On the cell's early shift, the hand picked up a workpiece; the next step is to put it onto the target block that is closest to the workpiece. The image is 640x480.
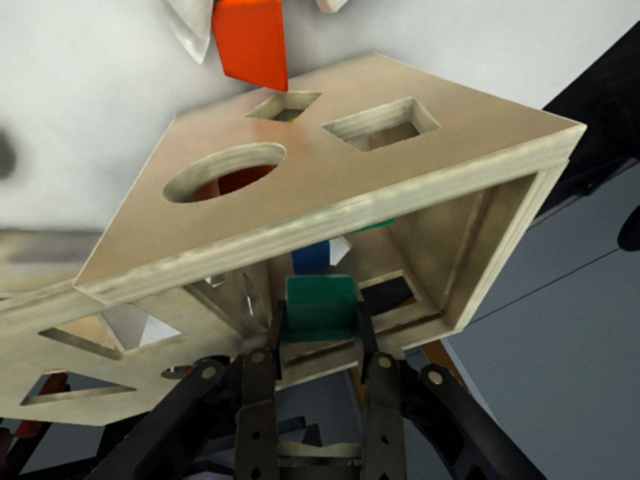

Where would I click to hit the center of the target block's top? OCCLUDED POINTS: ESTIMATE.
(311, 260)
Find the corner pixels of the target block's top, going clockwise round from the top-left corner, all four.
(289, 251), (330, 243), (330, 268), (294, 276)
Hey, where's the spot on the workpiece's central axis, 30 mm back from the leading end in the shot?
(320, 323)
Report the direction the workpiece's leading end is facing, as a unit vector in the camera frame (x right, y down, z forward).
[-0.11, -0.73, 0.68]
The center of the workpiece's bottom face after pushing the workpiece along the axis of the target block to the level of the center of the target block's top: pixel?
(309, 258)
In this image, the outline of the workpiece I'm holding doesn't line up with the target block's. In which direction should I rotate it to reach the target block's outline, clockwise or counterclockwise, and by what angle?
Counterclockwise, 8.3°.
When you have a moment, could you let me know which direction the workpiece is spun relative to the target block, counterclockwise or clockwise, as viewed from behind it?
Clockwise
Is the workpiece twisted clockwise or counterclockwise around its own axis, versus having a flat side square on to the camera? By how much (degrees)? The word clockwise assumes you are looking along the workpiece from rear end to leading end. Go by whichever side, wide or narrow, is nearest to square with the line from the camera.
Clockwise, 9.7°
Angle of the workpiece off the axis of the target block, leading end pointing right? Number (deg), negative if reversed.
6.9
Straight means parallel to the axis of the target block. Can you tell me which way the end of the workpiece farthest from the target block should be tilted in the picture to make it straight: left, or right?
Right
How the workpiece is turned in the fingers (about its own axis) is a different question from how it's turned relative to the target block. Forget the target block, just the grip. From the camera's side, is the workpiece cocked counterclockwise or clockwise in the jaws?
clockwise
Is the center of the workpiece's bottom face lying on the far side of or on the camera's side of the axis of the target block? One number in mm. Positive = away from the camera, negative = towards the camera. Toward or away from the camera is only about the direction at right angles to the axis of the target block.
-2.9
